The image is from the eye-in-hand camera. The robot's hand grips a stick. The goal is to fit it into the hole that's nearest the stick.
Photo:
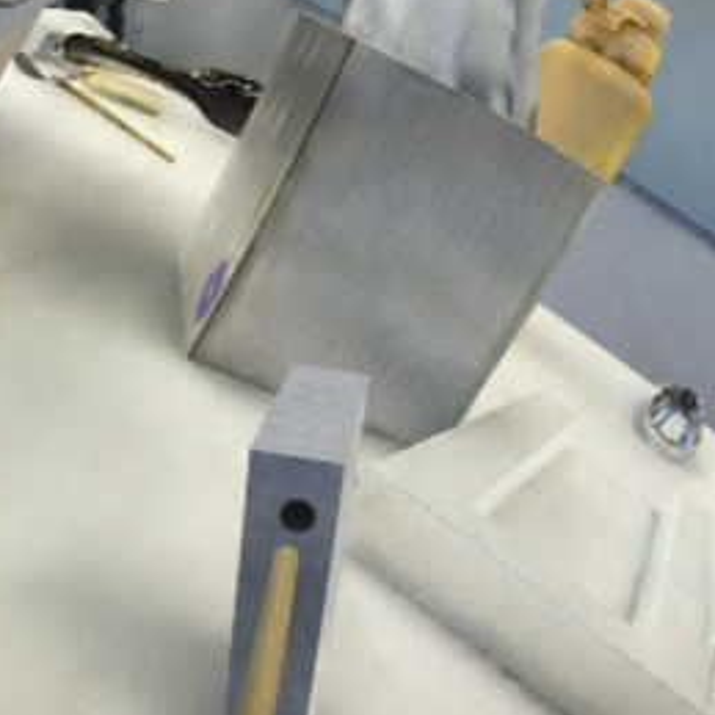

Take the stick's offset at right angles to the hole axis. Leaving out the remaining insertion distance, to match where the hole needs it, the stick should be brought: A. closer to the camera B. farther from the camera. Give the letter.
A
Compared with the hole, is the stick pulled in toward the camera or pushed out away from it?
Pushed out
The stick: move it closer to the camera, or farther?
Closer
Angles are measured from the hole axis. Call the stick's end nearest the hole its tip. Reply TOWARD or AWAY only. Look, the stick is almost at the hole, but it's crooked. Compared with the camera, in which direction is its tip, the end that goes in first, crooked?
TOWARD
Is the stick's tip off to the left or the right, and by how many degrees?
The left, 5°
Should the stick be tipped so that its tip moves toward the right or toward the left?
Its tip should move toward the right.
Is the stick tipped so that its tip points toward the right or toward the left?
Its tip points toward the left.
